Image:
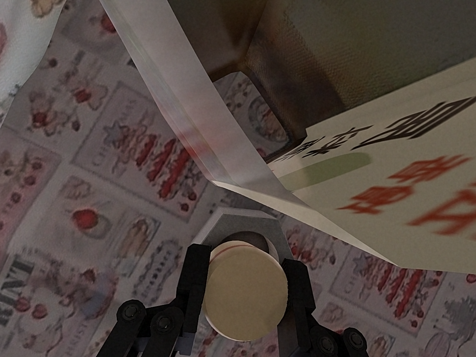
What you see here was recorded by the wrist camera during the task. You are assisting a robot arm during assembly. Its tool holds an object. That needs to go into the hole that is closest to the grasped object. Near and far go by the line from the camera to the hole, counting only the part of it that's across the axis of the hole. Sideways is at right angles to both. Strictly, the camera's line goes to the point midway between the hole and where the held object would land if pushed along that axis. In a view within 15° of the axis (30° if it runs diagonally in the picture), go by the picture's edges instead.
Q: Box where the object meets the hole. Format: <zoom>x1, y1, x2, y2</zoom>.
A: <zoom>160, 180, 320, 340</zoom>
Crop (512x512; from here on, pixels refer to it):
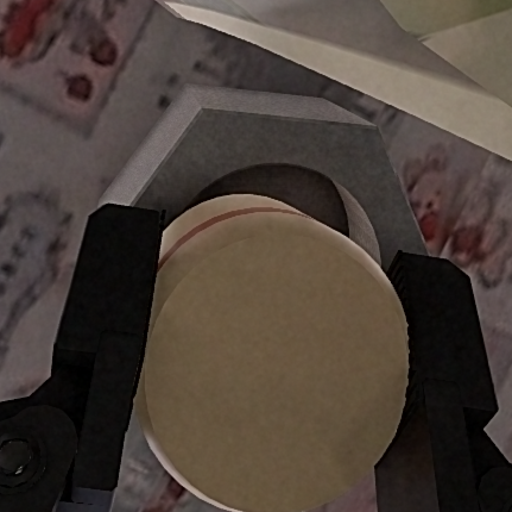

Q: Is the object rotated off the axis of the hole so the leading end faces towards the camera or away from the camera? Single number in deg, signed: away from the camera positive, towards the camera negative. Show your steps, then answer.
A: Leading end at [242, 301]
30 mm back along its center line: [275, 368]
If it were straight, that would be at [279, 405]
The difference has a component of 34.1 px towards the camera
At about 9.23 px/mm, that's 34.1 / 9.23 = 3.7 mm
Its back end leans asin(3.7 / 30) = 7° that way, so its leading end points away from the camera
=> 7

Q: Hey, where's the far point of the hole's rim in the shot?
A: [316, 375]

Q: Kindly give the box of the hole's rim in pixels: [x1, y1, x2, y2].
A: [160, 162, 381, 387]

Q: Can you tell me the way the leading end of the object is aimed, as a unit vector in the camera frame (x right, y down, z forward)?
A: [-0.13, 0.13, 0.98]

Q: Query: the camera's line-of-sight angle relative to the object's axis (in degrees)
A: 14°

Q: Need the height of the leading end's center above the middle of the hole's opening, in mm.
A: 6.3 mm

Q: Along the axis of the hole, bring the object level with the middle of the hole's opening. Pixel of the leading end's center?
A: [236, 286]
